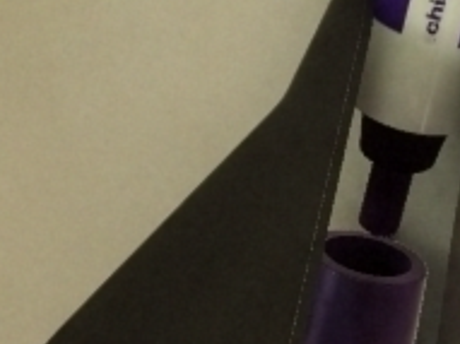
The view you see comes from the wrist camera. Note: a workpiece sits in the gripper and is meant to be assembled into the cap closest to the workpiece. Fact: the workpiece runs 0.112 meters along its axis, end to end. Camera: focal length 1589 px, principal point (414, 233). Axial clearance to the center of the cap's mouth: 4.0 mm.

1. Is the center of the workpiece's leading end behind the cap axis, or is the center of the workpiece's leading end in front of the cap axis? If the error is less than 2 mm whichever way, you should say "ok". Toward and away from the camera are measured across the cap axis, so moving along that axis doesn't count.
In front
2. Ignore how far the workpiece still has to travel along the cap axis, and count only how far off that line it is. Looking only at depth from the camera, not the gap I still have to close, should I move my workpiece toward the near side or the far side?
Toward the far side.
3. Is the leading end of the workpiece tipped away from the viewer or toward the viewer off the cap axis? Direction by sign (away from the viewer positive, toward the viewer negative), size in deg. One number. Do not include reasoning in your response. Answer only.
10
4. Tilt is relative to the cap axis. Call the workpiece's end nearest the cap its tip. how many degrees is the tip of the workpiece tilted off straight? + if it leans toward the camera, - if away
-10°
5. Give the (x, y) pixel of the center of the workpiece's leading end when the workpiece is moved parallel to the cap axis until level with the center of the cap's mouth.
(367, 266)
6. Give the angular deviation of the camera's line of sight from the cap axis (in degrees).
67 deg
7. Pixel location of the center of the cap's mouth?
(367, 255)
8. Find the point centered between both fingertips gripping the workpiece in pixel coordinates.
(437, 15)
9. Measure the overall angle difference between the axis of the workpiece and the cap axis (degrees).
10 deg
